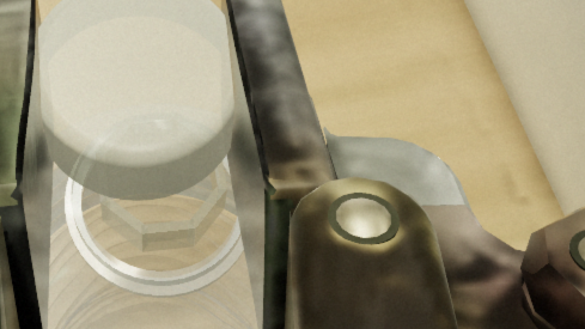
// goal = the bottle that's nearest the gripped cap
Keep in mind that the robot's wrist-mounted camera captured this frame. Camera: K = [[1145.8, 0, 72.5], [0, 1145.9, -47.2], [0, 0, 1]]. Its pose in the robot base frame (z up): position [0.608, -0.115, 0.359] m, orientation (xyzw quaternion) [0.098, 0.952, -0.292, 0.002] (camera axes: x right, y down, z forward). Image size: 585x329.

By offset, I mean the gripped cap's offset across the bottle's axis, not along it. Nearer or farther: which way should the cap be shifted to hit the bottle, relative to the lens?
Farther

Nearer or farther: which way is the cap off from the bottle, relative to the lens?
Nearer

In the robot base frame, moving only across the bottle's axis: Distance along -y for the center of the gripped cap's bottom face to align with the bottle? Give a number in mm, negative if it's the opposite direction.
4.2

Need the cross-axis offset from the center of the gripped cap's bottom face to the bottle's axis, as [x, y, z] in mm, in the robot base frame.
[-4.0, -4.2, 0.0]

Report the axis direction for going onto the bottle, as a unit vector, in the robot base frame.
[0.00, 0.00, -1.00]

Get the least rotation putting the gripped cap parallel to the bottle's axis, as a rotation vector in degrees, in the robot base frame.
[-1, 0, 0]

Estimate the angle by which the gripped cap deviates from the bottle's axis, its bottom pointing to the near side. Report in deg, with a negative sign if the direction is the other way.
1
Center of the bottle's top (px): (160, 170)
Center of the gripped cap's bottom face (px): (137, 103)
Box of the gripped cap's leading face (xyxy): [35, 16, 240, 200]
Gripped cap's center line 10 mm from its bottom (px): (135, 64)
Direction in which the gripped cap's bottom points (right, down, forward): [0.07, 0.56, 0.82]
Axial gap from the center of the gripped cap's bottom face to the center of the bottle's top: 32.6 mm
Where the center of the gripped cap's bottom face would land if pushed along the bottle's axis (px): (140, 202)
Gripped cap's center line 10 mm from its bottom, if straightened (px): (136, 65)
